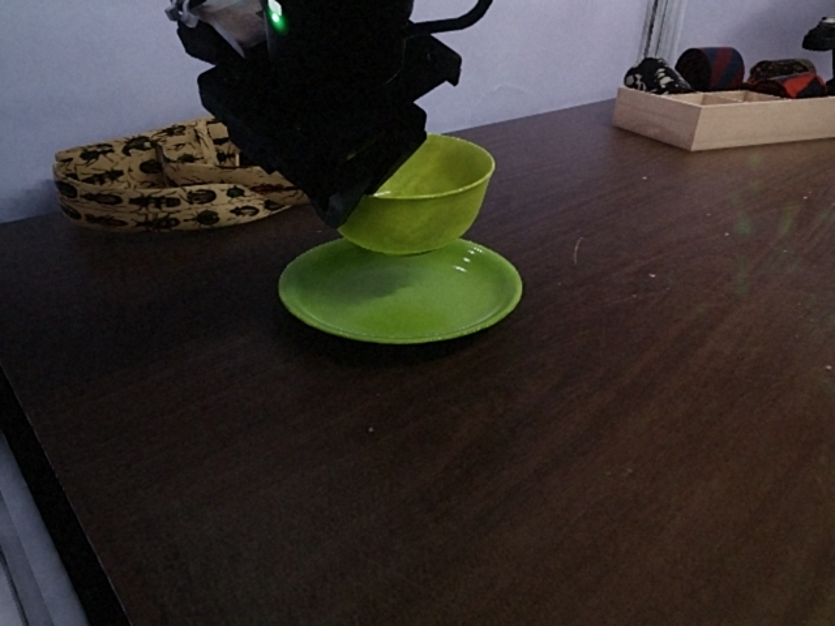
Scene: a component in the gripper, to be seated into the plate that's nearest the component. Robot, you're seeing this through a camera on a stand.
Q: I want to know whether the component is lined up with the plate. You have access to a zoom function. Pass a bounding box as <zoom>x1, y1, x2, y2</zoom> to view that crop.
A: <zoom>170, 60, 640, 530</zoom>
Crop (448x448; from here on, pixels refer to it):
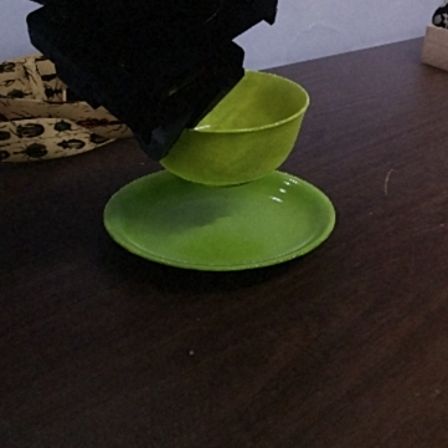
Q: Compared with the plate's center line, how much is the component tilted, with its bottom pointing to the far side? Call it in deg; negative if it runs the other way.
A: +5
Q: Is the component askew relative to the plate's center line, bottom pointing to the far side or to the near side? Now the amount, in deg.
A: far side, 5°
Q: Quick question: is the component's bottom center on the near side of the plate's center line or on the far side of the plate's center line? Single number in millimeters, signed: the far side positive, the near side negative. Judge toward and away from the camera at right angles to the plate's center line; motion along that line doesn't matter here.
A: +24
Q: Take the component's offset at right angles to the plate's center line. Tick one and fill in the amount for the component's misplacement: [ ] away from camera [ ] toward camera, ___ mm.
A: Away from camera, 24 mm
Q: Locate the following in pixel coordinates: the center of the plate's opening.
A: (219, 206)
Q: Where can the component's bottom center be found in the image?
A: (222, 168)
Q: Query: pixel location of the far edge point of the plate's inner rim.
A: (220, 165)
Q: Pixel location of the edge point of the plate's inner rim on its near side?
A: (219, 264)
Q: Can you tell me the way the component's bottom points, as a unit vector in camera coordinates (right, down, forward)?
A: [0.00, 0.82, 0.57]
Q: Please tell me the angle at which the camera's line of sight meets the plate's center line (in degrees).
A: 64°
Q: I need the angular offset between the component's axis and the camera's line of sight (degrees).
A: 63°
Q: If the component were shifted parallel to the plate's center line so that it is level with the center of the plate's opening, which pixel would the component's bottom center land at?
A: (222, 191)
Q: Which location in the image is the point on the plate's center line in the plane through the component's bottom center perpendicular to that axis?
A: (219, 182)
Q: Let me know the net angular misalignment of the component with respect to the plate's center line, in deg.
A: 5°
